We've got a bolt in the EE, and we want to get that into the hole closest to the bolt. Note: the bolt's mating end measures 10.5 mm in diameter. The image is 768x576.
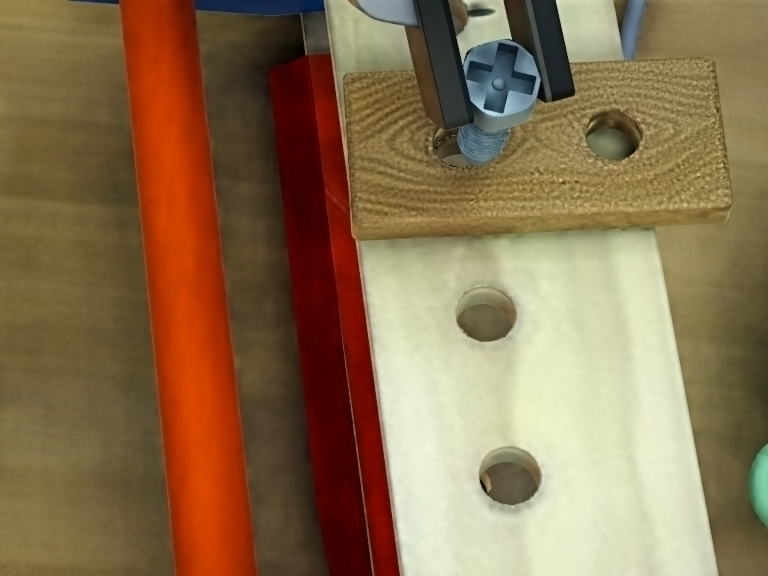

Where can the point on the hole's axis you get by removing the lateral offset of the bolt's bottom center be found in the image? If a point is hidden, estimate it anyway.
x=461, y=131
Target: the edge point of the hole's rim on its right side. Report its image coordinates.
x=488, y=143
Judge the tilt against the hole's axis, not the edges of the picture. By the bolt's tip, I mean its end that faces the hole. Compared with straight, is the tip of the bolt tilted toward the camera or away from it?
The tip is tilted 10° away from the camera.
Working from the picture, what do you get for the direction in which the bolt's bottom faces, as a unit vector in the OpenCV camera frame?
[-0.06, 0.24, 0.97]
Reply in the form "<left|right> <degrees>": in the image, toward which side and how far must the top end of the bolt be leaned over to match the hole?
left 3
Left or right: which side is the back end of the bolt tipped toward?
Right
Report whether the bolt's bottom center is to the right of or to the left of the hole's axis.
right
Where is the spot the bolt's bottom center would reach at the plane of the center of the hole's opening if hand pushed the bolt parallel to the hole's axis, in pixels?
x=477, y=158
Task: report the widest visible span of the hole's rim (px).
56
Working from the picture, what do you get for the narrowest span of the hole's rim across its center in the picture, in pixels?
49
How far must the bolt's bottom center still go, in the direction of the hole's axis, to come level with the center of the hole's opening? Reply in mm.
4.6 mm
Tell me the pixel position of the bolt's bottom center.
x=478, y=149
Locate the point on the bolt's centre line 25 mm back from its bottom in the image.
x=488, y=116
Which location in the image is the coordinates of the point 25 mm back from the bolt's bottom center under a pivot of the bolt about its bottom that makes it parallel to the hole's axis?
x=484, y=99
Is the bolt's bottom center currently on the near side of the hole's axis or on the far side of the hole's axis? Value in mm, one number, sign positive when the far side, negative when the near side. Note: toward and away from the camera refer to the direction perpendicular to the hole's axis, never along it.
-4.2
